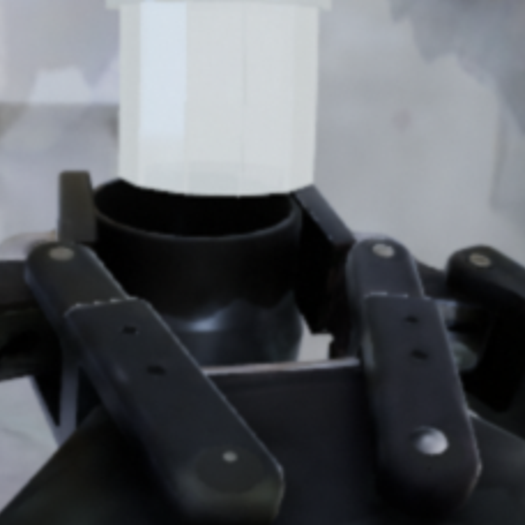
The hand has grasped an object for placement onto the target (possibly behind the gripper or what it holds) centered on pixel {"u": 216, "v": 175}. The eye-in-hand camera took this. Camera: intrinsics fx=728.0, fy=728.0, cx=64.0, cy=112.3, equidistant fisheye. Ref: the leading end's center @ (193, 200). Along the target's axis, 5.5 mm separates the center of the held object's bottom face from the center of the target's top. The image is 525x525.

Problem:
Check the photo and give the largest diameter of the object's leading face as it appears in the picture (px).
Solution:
219 px

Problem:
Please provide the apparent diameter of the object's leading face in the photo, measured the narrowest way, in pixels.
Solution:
72 px

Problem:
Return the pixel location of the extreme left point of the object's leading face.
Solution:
(84, 194)

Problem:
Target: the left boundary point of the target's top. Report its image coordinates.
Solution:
(119, 172)

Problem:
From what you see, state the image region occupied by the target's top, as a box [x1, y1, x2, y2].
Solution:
[121, 159, 312, 196]

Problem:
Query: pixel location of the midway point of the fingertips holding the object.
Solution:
(182, 206)

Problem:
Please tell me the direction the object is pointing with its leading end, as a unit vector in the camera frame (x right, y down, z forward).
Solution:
[-0.01, -0.98, -0.21]

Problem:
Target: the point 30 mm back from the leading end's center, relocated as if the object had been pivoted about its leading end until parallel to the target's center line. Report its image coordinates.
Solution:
(186, 329)

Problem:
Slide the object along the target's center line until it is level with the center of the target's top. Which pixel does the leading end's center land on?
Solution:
(193, 174)

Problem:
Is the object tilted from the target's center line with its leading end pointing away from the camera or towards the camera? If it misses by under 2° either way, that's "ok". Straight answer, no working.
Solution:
Towards

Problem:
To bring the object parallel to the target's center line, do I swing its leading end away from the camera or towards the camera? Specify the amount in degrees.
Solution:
Away, 6°

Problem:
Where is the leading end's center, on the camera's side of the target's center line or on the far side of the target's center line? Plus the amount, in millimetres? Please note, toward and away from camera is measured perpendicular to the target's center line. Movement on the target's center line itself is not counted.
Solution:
Unclear from this view: somewhere between 3 mm to the camera's side and 8 mm to the far side. I'd look again from closer, or from another side.

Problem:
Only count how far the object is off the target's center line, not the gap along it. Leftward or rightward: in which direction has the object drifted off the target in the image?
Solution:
Leftward

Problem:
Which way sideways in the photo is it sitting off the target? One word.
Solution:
left

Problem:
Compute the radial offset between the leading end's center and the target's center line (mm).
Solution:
5 mm
